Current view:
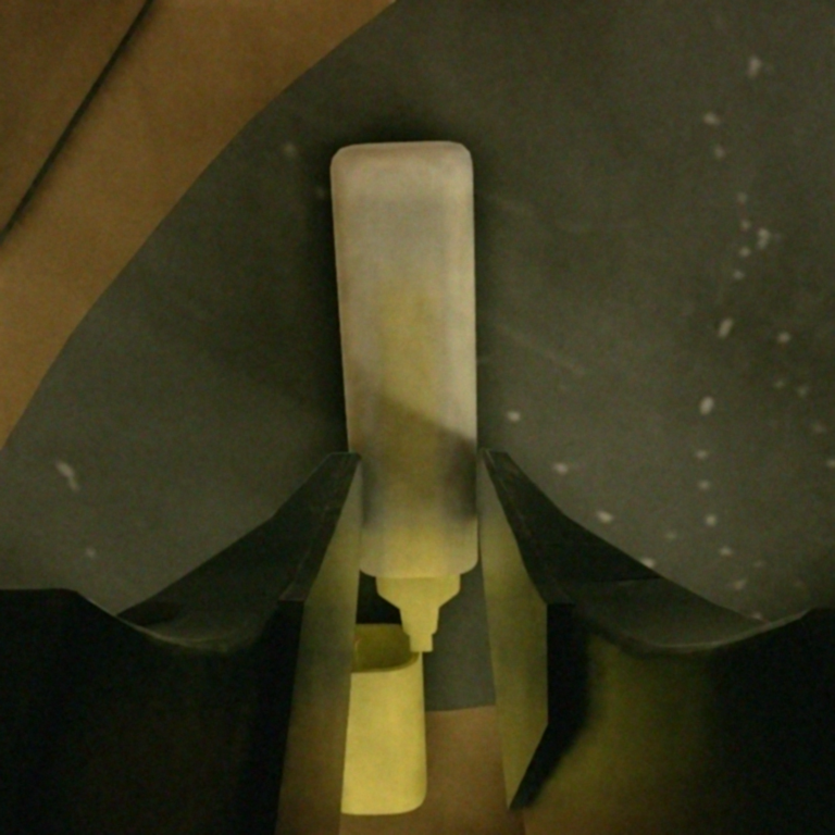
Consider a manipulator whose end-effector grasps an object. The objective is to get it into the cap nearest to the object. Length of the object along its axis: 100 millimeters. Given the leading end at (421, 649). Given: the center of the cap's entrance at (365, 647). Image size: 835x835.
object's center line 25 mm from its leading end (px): (417, 546)
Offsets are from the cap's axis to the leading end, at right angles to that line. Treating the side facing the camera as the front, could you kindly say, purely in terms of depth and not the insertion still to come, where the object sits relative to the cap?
In front of it
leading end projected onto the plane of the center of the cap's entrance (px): (421, 654)
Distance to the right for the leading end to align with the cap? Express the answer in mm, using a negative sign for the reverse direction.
-12
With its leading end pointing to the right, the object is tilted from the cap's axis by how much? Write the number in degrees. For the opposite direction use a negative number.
0
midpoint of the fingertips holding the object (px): (413, 445)
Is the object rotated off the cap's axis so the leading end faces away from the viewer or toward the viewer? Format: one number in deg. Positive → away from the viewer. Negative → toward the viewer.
-1
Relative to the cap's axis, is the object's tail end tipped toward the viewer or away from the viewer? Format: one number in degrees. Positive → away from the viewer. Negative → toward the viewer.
1
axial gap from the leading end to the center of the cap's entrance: 1 mm
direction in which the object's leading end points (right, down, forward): [0.03, 0.92, 0.39]
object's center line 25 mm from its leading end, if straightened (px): (416, 547)
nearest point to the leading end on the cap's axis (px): (364, 642)
